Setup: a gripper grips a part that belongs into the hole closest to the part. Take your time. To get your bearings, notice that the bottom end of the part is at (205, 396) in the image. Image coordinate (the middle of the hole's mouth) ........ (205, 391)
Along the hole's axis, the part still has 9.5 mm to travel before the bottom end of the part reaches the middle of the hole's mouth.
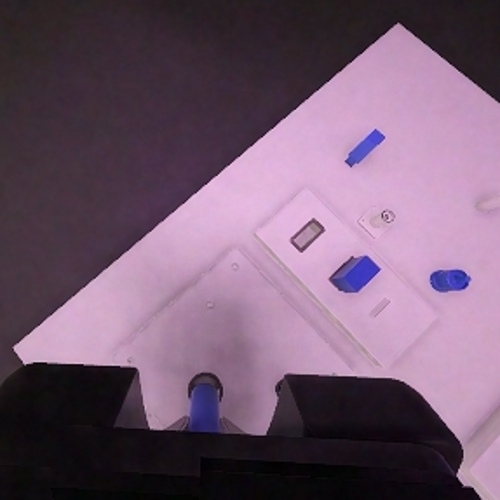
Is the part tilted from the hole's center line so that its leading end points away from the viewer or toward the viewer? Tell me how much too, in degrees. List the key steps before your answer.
Leading end at (205, 396)
30 mm back along its center line: (204, 426)
If it were straight, that would be at (204, 414)
The difference has a component of 12.5 px away from the viewer
At about 2.26 px/mm, that's 12.5 / 2.26 = 5.5 mm
Its tail end leans asin(5.5 / 30) = 11° that way, so its leading end points toward the viewer
=> 11° toward

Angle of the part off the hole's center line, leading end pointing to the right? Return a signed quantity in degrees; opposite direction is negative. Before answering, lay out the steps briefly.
Leading end at (205, 396)
30 mm back along its center line: (204, 426)
If it were straight, that would be at (204, 414)
The difference has a component of 0.6 px to the left
At about 2.06 px/mm, that's 0.6 / 2.06 = 0.3 mm
Its tail end leans asin(0.3 / 30) = 1° that way, so its leading end points to the right
=> +1

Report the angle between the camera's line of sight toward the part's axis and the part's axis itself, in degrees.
26

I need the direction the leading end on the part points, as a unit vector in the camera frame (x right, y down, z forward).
[0.03, 0.01, 1.00]

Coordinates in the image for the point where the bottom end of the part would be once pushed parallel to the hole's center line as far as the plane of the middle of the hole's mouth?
(205, 391)
